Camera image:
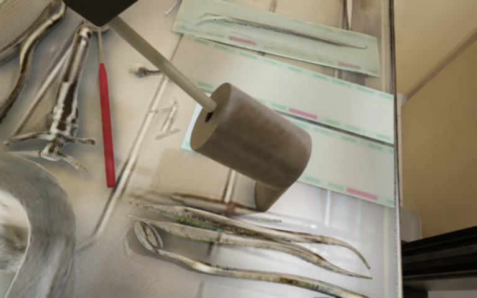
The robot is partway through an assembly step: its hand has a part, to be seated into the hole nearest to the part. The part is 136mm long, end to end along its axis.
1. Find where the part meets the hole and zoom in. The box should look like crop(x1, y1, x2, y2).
crop(140, 40, 260, 160)
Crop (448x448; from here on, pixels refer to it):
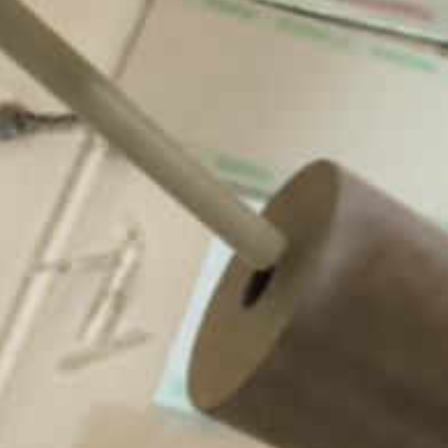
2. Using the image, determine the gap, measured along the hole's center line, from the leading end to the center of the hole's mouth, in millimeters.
2.1 mm
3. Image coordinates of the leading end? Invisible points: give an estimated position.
[273, 255]
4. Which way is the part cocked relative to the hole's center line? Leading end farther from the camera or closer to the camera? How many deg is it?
Farther, 1°
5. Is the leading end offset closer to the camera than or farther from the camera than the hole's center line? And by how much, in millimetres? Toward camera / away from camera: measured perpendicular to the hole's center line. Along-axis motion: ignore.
Closer, 7.2 mm
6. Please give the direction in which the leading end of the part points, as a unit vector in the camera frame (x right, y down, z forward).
[0.69, 0.58, 0.44]
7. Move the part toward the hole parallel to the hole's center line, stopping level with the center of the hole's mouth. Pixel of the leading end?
[288, 264]
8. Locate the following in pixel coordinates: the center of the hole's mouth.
[258, 282]
